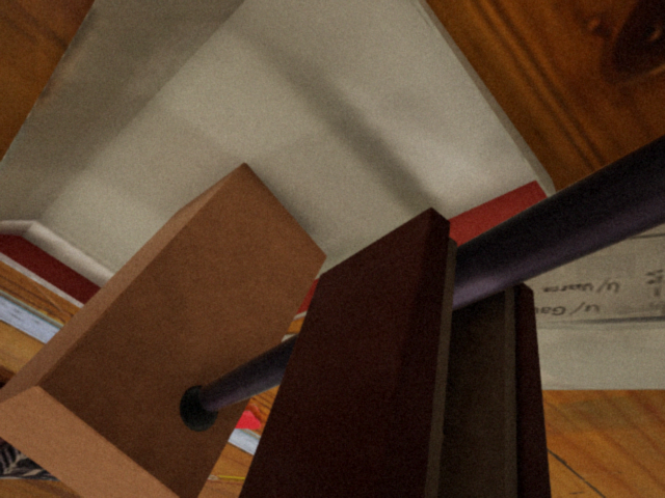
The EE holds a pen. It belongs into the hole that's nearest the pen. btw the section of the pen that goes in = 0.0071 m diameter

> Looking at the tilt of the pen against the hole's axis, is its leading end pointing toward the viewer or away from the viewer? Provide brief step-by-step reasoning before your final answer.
If it were straight, the pen would be seen about 35° from end-on
It's seen about 29° from end-on
Its back end leans 35 - 29 = 6° toward the viewer, so its leading end points away from the viewer
=> Away
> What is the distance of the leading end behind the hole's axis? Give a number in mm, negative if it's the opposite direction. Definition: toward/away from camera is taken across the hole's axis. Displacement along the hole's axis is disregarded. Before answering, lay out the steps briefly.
Leading end at x=209, y=398, hole at x=199, y=408
Gap along the axis ≈ 3.0 mm
Pushed straight in, it lands at x=202, y=400
Its miss has a component of 4.3 px away from the viewer
Scale that way ≈ 3.76 px/mm
Offset = 4.3 / 3.76 = 1.1 mm
=> 1.1
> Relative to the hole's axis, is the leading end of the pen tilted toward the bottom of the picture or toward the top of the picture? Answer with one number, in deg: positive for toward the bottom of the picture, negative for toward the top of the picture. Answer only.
4
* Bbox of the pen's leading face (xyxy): [196, 383, 222, 412]
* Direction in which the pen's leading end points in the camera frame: [-0.62, 0.41, 0.67]
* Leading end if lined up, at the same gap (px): x=206, y=405
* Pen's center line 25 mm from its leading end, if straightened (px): x=281, y=376
